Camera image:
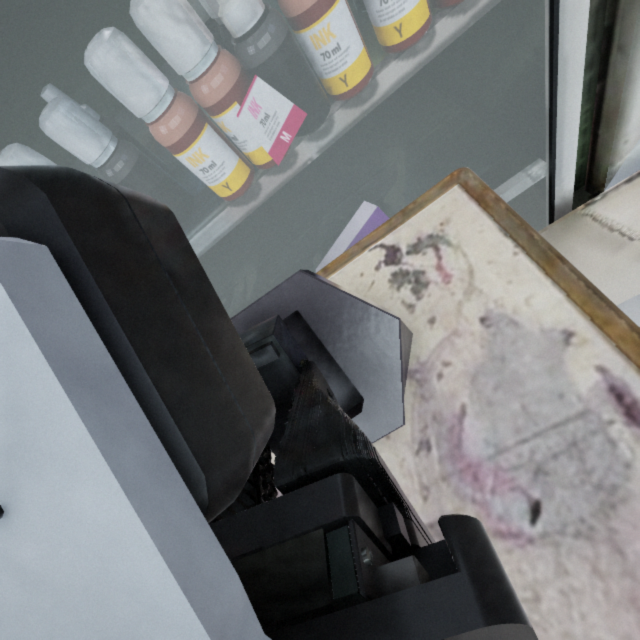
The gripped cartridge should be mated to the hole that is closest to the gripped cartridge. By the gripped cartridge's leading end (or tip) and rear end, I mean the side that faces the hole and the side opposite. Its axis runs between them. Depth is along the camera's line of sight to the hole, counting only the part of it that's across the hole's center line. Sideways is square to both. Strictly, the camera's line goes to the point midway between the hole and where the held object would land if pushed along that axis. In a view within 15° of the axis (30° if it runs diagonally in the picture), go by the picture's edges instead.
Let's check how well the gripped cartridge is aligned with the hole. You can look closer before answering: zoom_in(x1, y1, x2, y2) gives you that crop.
zoom_in(170, 230, 440, 500)
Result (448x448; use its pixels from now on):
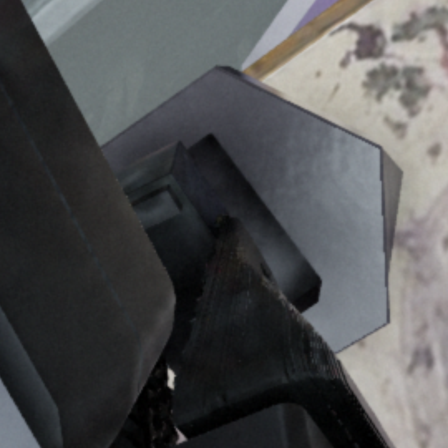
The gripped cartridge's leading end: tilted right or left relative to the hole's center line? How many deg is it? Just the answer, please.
Left, 13°
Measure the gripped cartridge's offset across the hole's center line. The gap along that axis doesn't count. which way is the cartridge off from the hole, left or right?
left
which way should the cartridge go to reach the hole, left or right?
right
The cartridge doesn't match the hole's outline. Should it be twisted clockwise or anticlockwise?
anticlockwise
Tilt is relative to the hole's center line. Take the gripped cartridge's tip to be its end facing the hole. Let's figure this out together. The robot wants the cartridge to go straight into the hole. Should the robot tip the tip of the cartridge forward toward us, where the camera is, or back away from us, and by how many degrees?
Back away from us, 10 degrees.
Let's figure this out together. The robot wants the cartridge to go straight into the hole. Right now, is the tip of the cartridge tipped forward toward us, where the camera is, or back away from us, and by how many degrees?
Forward toward us, 10 degrees.
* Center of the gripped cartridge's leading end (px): (190, 245)
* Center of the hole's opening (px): (230, 243)
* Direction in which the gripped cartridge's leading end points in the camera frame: [-0.01, -0.39, 0.92]
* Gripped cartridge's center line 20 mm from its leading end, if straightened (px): (172, 271)
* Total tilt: 16°
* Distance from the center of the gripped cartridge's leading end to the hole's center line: 10.0 mm
